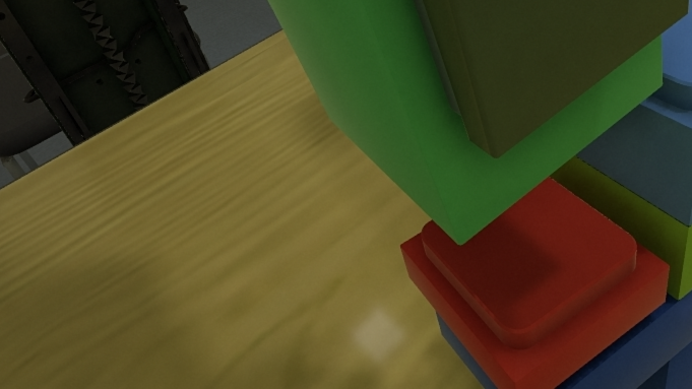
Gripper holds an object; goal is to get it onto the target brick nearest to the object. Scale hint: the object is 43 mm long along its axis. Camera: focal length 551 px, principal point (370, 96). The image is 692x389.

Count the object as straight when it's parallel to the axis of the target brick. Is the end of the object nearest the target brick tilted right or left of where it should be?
right
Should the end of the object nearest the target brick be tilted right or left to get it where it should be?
left
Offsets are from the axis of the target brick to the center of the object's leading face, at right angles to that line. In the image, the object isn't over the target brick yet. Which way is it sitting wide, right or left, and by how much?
Left, 4.2 mm
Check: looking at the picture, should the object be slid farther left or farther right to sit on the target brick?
Farther right
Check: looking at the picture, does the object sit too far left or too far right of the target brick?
Too far left
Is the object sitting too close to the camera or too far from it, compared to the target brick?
Too close
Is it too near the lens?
Yes
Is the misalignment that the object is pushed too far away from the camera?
No
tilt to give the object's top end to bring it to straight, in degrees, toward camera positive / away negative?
-4°
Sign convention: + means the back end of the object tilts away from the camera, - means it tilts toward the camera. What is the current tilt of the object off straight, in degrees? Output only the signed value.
-4
